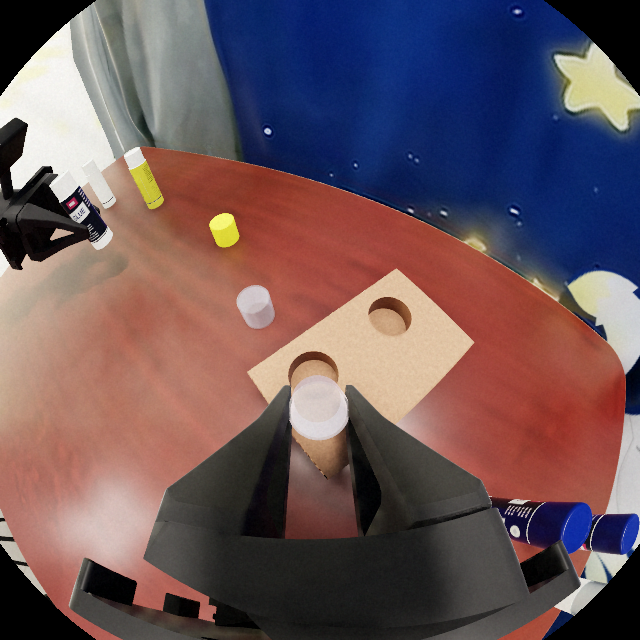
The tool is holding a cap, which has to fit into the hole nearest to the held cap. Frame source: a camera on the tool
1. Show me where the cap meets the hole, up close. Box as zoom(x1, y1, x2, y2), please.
zoom(200, 310, 410, 520)
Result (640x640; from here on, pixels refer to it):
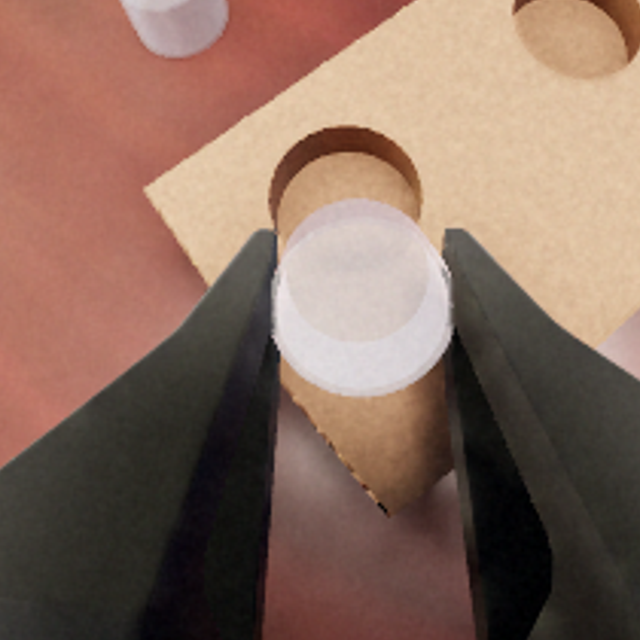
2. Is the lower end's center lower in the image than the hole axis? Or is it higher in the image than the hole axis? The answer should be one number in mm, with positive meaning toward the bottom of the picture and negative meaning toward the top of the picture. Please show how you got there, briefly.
Lower end at (357, 275), hole at (345, 196)
Gap along the axis ≈ 14.1 mm
Pushed straight in, it lands at (359, 290)
Its miss has a component of 94.3 px toward the bottom of the picture
Scale that way ≈ 5.3 px/mm
Offset = 94.3 / 5.3 = 17.8 mm
Answer: 17.8
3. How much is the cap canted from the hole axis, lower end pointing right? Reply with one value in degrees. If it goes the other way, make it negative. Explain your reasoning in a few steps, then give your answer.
Lower end at (357, 275)
20 mm back along its center line: (361, 302)
If it were straight, that would be at (354, 245)
The difference has a component of 7.3 px right
At about 7.25 px/mm, that's 7.3 / 7.25 = 1.0 mm
Its top leans asin(1.0 / 20) = 3° that way, so its lower end points left
Answer: -3
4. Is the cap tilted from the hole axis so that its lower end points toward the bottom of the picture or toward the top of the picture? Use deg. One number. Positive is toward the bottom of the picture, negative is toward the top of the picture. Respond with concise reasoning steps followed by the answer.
Lower end at (357, 275)
20 mm back along its center line: (361, 302)
If it were straight, that would be at (354, 245)
The difference has a component of 54.5 px toward the bottom of the picture
At about 6.99 px/mm, that's 54.5 / 6.99 = 7.8 mm
Its top leans asin(7.8 / 20) = 23° that way, so its lower end points toward the top of the picture
Answer: -23
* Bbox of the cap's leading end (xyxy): [280, 198, 435, 348]
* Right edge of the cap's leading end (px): (435, 273)
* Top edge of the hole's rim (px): (346, 125)
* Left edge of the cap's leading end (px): (280, 275)
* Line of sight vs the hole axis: 17°
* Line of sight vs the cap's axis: 11°
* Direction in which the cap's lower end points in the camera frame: [-0.04, 0.10, 0.99]
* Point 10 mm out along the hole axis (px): (343, 179)
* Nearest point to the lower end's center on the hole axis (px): (342, 172)
